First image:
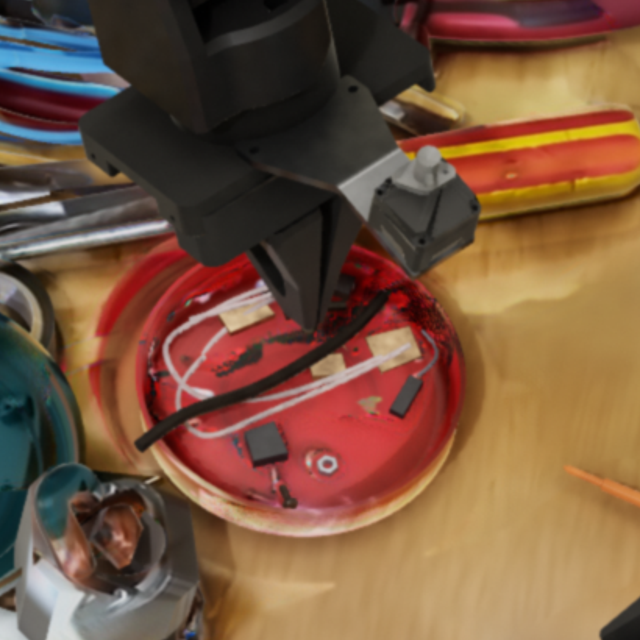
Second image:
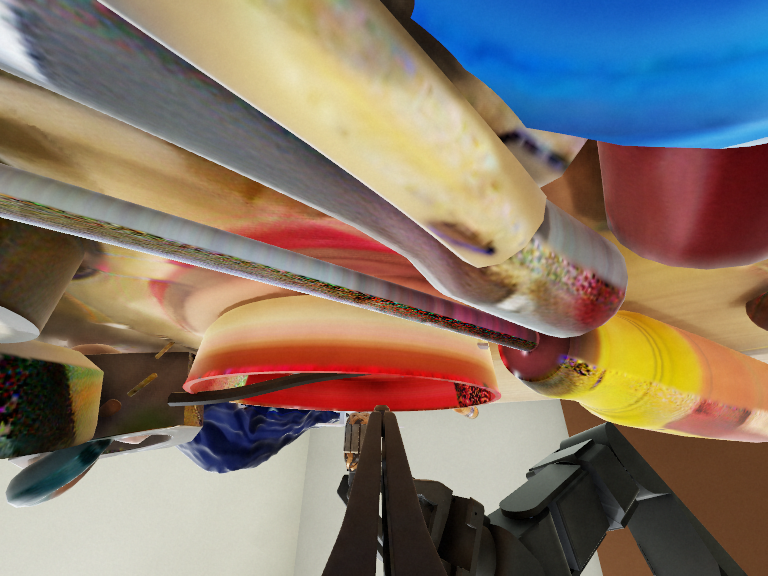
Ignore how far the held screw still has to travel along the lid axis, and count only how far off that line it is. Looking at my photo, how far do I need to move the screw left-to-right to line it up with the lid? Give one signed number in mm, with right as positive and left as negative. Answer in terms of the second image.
-11.9 mm
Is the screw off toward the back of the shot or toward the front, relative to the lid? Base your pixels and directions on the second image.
Toward the front
